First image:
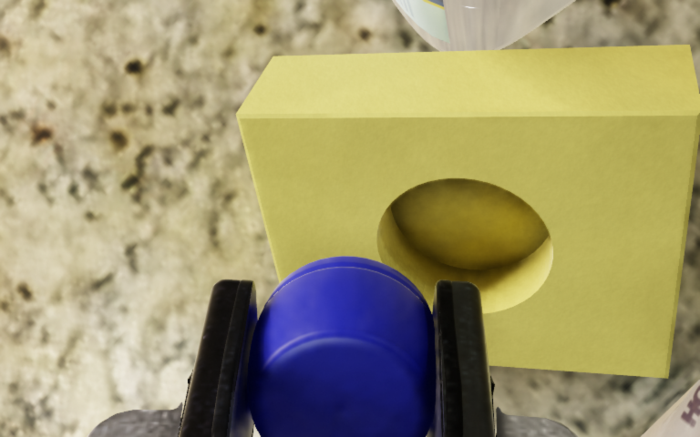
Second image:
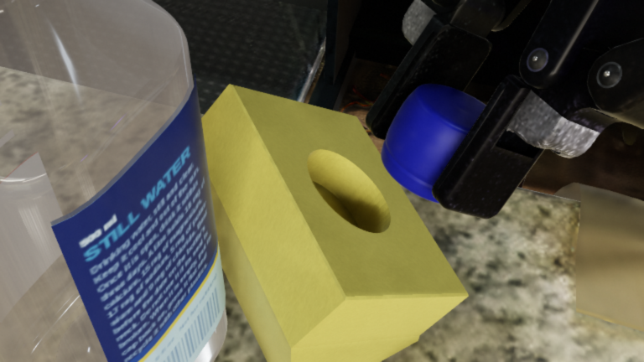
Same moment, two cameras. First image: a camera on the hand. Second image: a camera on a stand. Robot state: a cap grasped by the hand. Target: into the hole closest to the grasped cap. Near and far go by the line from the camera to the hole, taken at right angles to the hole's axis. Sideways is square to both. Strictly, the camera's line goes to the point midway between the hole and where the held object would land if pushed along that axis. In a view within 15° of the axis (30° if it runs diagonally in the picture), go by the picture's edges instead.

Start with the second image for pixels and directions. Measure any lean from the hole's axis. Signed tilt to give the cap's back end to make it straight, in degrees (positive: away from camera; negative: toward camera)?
+5°

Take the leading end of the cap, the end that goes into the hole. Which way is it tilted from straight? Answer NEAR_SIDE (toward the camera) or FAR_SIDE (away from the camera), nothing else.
FAR_SIDE

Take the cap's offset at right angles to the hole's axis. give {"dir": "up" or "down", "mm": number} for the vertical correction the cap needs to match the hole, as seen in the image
{"dir": "up", "mm": 13}

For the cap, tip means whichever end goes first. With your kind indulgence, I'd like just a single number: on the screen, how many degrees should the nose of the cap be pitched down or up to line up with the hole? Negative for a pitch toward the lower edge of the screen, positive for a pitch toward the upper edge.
+17°

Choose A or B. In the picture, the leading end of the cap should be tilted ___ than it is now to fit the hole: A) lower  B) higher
B

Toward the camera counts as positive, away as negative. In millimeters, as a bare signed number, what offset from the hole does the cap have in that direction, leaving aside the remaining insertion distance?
11

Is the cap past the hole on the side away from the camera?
No

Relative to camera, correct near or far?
Far
